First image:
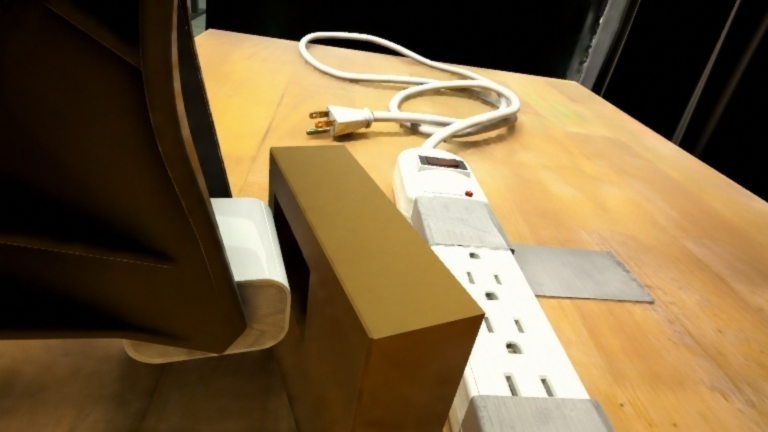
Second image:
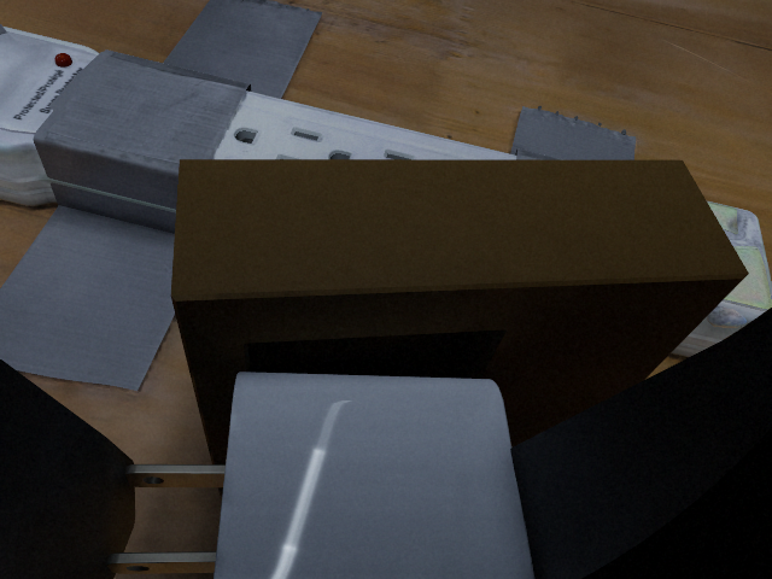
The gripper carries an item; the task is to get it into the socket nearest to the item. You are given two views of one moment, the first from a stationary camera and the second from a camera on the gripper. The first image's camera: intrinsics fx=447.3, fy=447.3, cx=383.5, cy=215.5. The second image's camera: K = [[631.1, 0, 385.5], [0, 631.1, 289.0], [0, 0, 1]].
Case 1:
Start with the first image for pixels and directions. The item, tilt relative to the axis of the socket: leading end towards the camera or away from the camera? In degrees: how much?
towards, 4°
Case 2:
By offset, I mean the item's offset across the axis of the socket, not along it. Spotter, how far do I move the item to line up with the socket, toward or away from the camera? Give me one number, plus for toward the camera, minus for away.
+2.8 mm
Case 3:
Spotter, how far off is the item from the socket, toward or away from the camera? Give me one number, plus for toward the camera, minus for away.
-2.8 mm
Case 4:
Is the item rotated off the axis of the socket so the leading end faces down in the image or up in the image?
down
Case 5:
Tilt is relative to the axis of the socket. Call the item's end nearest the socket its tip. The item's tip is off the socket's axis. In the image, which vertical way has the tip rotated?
Down
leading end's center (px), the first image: (279, 266)
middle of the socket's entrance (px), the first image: (288, 262)
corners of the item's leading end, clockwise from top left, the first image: (272, 205), (292, 286), (288, 337), (270, 252)
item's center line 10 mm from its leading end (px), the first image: (247, 269)
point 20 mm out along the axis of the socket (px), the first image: (221, 272)
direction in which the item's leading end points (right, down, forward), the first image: [0.93, -0.03, 0.36]
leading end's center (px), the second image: (361, 395)
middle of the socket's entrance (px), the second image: (370, 378)
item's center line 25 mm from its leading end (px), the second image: (365, 544)
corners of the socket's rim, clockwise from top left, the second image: (243, 343), (507, 329), (467, 404), (250, 420)
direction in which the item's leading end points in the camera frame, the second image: [-0.05, -0.80, 0.59]
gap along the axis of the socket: 2.1 mm
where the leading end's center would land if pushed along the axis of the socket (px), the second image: (359, 384)
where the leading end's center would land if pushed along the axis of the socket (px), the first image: (286, 265)
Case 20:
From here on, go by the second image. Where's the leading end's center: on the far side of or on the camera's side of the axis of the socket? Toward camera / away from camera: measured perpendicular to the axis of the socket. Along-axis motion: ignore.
far side
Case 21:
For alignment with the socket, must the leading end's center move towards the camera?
yes
